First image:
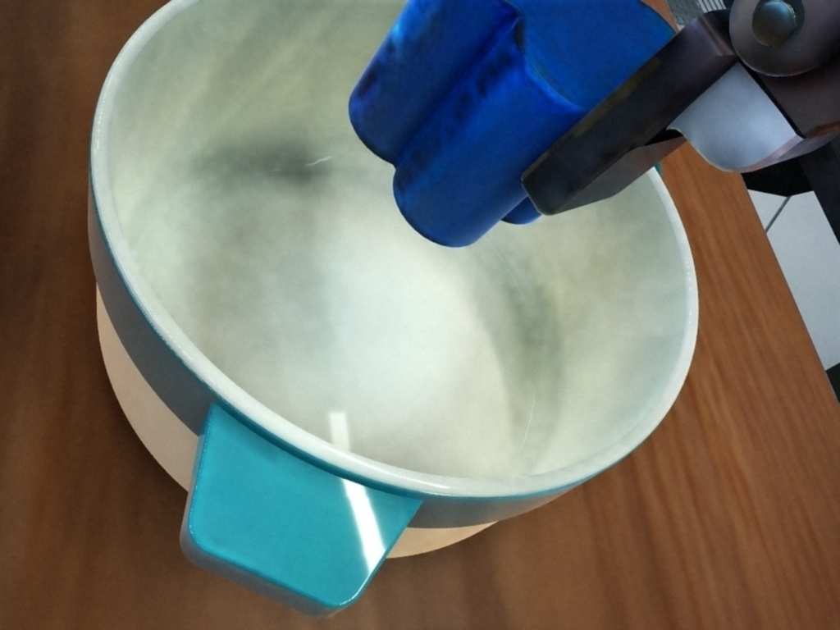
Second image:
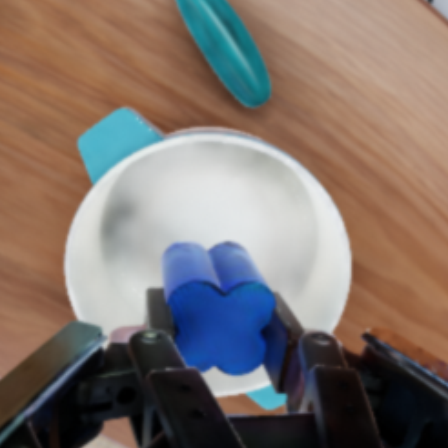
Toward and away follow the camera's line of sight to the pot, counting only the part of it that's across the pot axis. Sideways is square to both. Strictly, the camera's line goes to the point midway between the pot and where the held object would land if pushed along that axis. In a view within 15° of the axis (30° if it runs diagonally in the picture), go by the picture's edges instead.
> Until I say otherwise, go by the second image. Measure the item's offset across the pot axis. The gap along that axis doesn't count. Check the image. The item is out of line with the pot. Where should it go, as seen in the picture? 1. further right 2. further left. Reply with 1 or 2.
1

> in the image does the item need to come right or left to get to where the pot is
right

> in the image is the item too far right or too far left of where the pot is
too far left

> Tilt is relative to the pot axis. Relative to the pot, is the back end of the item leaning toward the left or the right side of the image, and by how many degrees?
Toward the right side, 8 degrees

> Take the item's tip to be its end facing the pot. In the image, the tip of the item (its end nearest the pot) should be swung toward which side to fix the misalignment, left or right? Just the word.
right

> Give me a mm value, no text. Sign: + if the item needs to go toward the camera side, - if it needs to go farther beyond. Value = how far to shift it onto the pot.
-2.6
